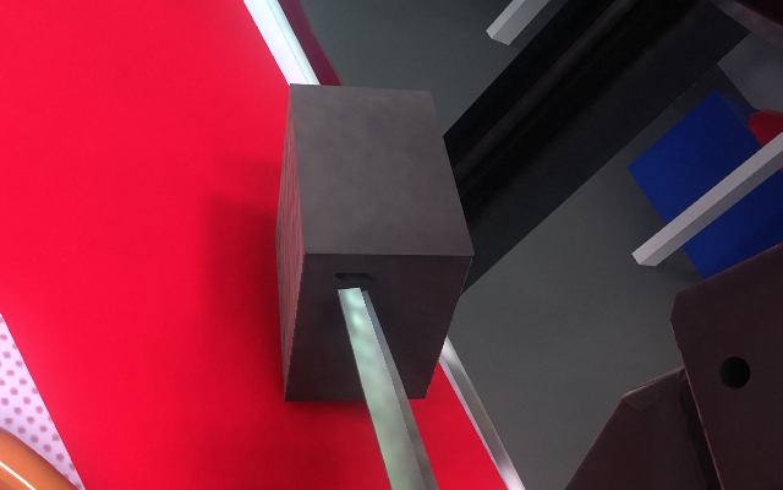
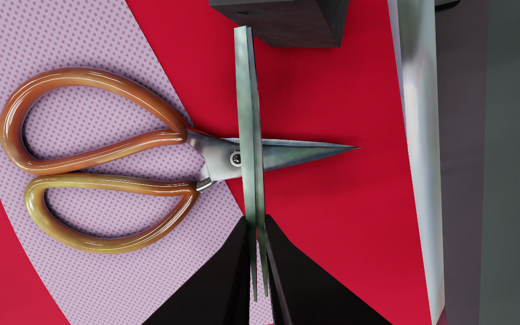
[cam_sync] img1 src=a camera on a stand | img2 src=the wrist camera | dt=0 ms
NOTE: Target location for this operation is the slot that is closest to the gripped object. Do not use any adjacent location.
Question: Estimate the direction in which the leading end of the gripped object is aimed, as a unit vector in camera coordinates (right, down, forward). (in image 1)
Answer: [-0.28, -0.75, 0.60]

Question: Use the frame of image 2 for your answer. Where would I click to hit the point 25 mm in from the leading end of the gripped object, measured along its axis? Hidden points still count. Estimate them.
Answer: [247, 96]

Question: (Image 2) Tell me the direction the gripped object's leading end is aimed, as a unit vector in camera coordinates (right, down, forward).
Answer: [-0.06, -0.97, -0.24]

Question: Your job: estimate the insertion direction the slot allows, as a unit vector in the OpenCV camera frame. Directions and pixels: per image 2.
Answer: [0.11, -0.96, -0.26]

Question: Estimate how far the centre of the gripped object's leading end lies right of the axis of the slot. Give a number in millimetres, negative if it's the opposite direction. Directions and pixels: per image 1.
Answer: -1

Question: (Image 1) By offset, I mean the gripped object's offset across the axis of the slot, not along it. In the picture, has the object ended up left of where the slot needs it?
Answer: Yes

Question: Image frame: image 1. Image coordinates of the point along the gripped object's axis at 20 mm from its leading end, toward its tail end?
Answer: [375, 365]

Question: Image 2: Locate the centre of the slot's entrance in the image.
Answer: [250, 12]

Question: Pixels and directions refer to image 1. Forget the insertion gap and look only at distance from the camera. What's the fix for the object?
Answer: Move it away from the camera.

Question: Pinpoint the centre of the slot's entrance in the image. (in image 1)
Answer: [356, 277]

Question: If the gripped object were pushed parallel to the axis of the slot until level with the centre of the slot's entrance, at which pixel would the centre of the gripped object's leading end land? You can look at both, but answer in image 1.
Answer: [349, 274]

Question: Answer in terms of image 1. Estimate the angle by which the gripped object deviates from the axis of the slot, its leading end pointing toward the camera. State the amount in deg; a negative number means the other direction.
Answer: 5

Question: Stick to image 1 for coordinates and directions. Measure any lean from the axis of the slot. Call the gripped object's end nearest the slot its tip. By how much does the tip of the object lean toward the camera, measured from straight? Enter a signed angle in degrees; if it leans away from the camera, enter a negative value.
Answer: 5°

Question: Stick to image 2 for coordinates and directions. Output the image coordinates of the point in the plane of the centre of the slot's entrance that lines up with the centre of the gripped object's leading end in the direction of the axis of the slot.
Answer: [244, 11]

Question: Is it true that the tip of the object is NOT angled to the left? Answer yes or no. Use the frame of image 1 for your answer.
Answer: no

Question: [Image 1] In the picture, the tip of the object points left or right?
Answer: left

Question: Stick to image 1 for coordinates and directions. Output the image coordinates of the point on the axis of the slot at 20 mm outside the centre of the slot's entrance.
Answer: [366, 347]

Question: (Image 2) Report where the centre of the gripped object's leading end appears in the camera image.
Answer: [242, 27]

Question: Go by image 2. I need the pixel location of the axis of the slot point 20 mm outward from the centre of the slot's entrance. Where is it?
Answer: [245, 70]

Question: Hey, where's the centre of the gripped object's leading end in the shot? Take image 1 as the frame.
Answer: [351, 290]

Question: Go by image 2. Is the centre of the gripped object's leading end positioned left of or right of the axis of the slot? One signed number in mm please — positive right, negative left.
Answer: -2

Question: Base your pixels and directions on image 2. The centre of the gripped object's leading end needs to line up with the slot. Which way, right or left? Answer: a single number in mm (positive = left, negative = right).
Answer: -2
